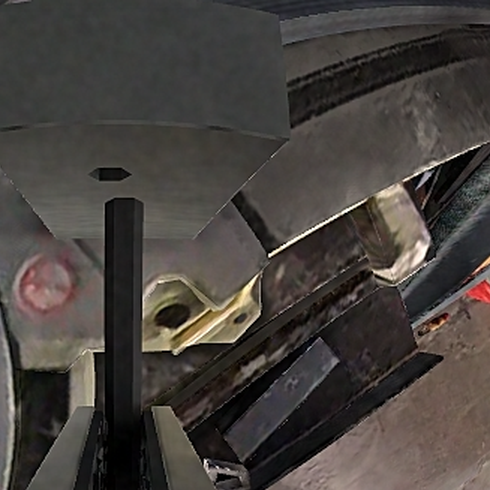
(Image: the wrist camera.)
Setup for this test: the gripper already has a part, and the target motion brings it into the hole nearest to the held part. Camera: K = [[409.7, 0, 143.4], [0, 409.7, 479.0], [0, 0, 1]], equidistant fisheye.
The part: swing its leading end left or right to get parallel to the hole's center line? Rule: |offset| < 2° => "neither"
neither
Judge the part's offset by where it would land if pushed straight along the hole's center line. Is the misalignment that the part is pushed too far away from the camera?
No
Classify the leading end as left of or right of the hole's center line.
Right
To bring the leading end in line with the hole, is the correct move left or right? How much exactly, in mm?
Left, 3.3 mm
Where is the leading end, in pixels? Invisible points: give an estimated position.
(124, 201)
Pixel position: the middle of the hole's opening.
(109, 174)
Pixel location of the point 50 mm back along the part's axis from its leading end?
(123, 433)
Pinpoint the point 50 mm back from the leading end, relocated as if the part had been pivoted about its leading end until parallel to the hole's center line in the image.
(122, 434)
